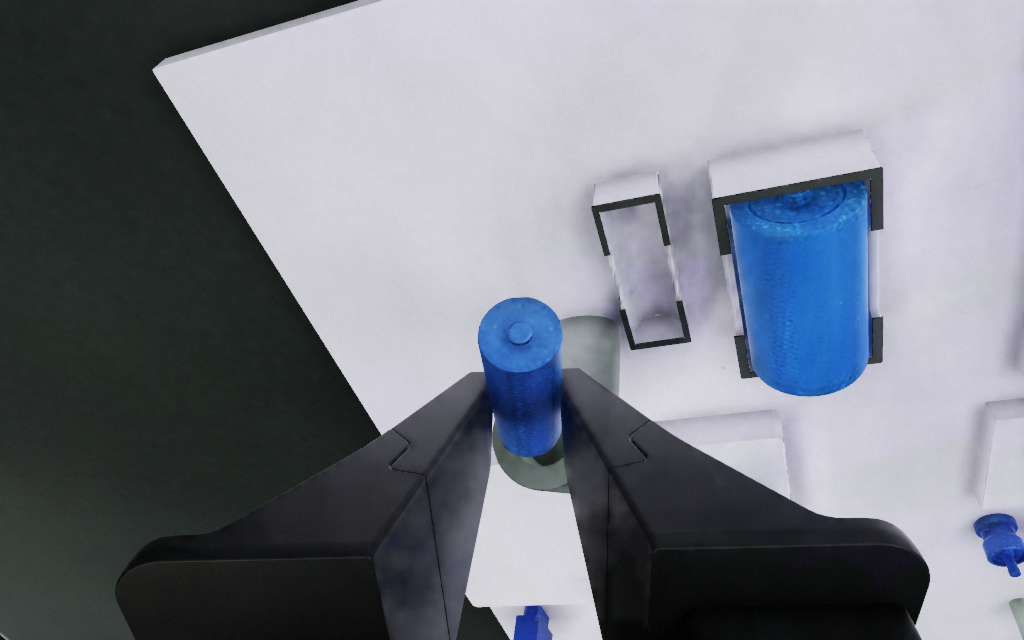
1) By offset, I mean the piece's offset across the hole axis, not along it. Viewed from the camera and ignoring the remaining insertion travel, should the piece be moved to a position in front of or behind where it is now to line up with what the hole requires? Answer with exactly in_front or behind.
behind

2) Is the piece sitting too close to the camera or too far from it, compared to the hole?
Too close

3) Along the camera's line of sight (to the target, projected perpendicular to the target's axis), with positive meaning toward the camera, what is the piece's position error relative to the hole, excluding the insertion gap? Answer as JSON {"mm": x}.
{"mm": 2}

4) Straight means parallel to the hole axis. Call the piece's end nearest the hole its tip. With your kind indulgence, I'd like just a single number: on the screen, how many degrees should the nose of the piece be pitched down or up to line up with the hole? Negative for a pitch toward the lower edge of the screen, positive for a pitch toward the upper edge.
+17°

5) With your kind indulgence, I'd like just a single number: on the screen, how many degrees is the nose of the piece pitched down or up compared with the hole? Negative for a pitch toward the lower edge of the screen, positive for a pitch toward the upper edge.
-17°

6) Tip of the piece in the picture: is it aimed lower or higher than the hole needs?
lower

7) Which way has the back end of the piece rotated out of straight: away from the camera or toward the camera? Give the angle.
Toward the camera, 10°

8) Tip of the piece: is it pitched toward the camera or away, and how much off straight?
Away, 10°
